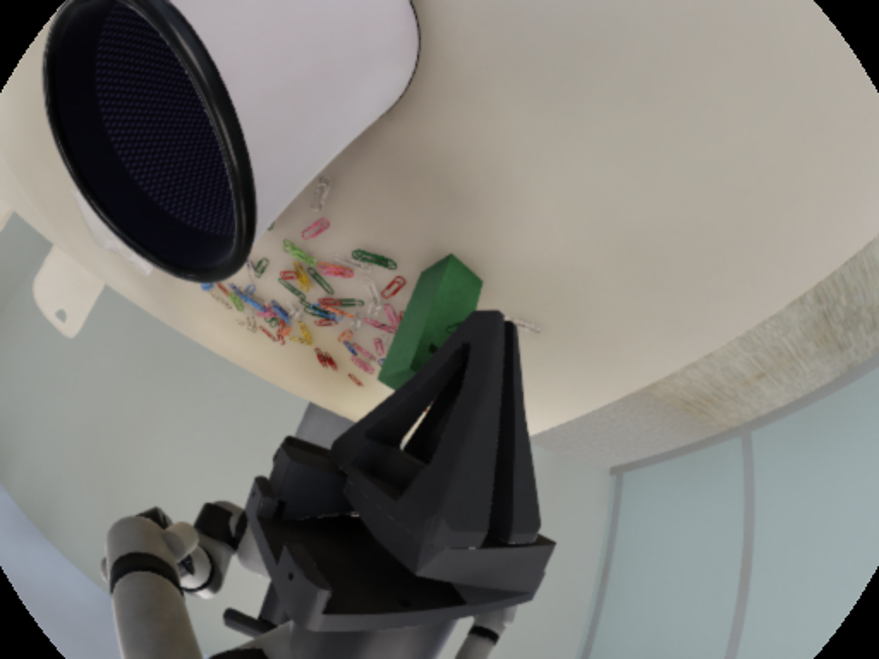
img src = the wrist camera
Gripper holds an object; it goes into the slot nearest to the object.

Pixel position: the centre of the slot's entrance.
(438, 352)

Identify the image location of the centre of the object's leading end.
(447, 332)

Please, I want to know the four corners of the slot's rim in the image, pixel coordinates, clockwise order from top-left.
(430, 342), (448, 354), (445, 363), (428, 350)

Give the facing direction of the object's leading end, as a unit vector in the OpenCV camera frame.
[-0.70, 0.22, 0.68]

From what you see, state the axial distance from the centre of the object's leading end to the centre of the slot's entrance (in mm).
11

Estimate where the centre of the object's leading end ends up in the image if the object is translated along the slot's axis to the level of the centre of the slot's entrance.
(432, 338)

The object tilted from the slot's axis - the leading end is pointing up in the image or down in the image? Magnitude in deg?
Hard to tell from this view: probably between 9 deg up and 27 deg down. I'd look again from closer, or from another side.

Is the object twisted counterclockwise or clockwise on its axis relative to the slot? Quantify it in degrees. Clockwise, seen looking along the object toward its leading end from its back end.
Can't tell exactly from this view: somewhere between 2 deg clockwise and 31 deg counterclockwise. I'd look again from closer, or from another side.

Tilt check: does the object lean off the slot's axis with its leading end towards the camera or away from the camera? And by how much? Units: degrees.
Hard to tell from this view: probably between 31 deg towards and 5 deg away. A closer look or another angle would help.
